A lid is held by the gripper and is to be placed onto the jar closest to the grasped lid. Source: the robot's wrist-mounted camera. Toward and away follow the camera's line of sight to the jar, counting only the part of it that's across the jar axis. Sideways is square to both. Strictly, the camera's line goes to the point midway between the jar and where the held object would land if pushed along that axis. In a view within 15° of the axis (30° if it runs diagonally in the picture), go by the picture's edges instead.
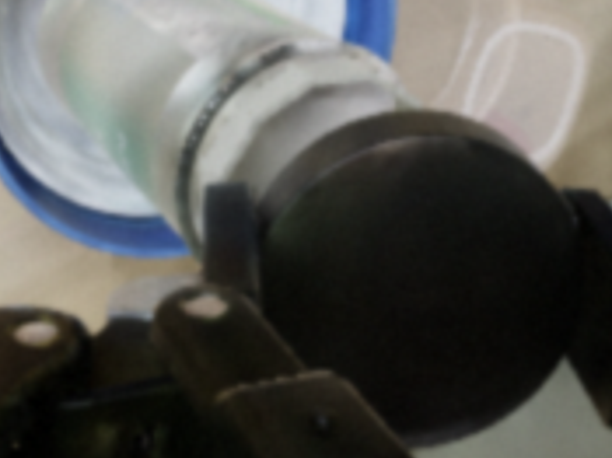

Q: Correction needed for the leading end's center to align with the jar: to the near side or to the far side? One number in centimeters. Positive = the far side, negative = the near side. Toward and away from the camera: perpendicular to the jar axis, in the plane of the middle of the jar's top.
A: 0.03
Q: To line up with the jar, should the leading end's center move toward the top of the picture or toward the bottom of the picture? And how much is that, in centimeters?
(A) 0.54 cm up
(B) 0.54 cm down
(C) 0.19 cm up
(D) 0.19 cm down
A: C
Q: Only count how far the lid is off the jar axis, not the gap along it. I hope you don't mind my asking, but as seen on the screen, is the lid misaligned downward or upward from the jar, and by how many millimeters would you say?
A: Downward, 1.9 mm
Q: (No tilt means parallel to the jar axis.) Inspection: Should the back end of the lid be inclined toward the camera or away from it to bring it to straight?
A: The back end should be inclined 21° away from the camera.
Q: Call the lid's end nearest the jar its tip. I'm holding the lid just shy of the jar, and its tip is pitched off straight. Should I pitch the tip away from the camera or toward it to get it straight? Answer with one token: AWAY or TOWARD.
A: TOWARD
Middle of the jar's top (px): x=331, y=195
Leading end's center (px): x=406, y=269
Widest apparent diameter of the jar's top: 258 px
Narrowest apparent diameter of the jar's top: 197 px
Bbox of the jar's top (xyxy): [215, 72, 437, 308]
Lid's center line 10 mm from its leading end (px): x=419, y=297
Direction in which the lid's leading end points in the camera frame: [-0.03, -0.31, 0.95]
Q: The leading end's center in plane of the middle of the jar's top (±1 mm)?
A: No
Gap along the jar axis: 2.51 cm
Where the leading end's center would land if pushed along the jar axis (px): x=323, y=203
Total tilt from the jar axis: 24°
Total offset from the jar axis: 0.19 cm
